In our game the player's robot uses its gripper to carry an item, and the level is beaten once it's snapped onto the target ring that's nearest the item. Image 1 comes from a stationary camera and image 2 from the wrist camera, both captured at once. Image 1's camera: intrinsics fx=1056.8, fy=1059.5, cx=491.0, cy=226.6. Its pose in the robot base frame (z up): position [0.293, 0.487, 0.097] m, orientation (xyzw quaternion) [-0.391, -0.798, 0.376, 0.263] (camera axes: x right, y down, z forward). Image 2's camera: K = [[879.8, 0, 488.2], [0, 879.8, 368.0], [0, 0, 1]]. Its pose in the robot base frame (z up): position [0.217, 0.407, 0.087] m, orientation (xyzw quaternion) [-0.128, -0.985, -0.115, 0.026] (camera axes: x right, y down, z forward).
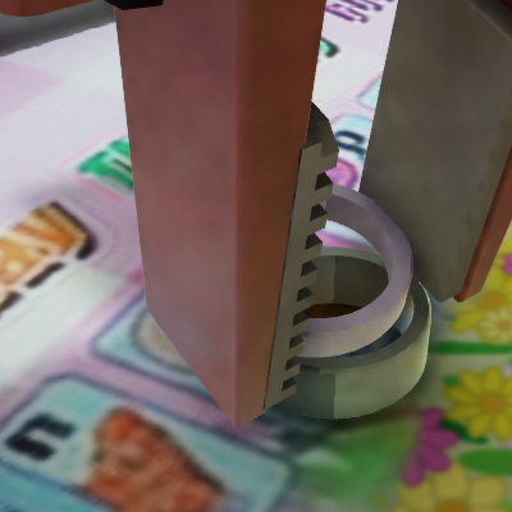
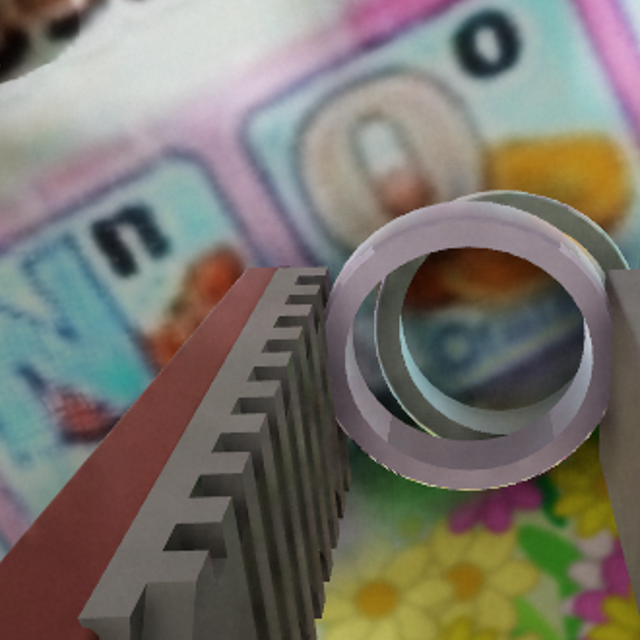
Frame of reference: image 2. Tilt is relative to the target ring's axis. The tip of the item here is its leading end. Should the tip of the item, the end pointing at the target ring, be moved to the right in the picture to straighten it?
No
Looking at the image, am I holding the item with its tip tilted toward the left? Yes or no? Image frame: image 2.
No
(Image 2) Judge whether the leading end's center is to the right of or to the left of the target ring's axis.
Left
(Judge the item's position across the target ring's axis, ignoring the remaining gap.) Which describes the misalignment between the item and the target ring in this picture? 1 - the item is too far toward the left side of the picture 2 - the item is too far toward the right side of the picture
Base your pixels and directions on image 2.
1
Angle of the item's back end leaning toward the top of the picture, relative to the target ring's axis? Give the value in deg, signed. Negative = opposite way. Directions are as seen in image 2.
-12.9
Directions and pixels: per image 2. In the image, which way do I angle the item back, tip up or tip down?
Tip down
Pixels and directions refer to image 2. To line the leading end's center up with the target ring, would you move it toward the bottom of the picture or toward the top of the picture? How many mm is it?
Down, 0.2 mm
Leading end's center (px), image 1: [309, 277]
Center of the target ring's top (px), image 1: [335, 303]
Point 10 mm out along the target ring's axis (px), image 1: [338, 240]
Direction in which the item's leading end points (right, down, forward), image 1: [-0.23, 0.65, 0.72]
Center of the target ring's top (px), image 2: [509, 329]
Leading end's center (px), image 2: [469, 340]
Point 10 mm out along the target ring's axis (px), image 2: [522, 351]
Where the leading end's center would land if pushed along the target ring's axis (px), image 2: [465, 328]
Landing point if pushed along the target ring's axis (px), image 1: [308, 314]
